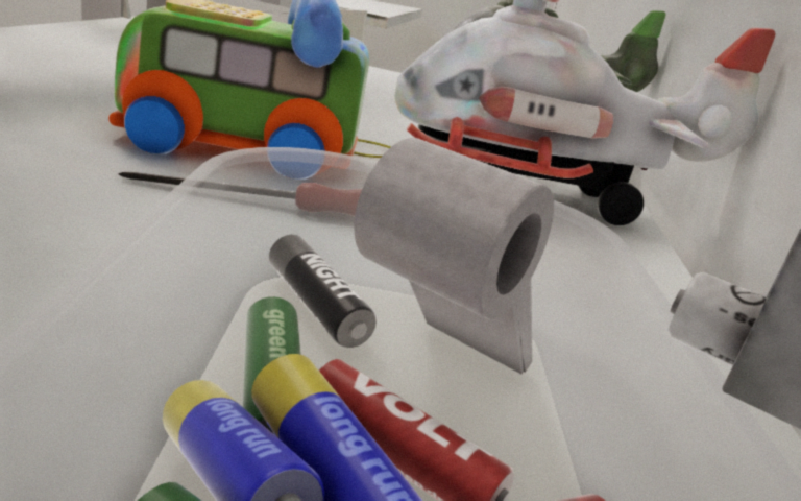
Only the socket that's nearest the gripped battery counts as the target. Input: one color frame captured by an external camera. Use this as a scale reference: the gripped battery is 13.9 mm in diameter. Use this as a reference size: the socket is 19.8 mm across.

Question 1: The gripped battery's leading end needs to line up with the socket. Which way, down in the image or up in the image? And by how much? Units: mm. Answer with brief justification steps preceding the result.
Leading end at x=675, y=300, socket at x=519, y=254
Gap along the axis ≈ 33.7 mm
Pushed straight in, it lands at x=520, y=235
Its miss has a component of 17.8 px up in the image
Scale that way ≈ 4.54 px/mm
Offset = 17.8 / 4.54 = 3.9 mm
Answer: down, 3.9 mm

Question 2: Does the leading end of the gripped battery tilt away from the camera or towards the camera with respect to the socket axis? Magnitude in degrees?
0 degrees

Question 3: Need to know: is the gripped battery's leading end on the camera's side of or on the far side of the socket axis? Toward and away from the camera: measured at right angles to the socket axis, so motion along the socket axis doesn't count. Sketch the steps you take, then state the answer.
Leading end at x=675, y=300, socket at x=519, y=254
Gap along the axis ≈ 33.7 mm
Pushed straight in, it lands at x=520, y=235
Its miss has a component of 6.7 px towards the camera
Scale that way ≈ 1.47 px/mm
Offset = 6.7 / 1.47 = 4.6 mm
Answer: camera's side
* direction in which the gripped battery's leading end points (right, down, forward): [-0.79, -0.39, 0.47]
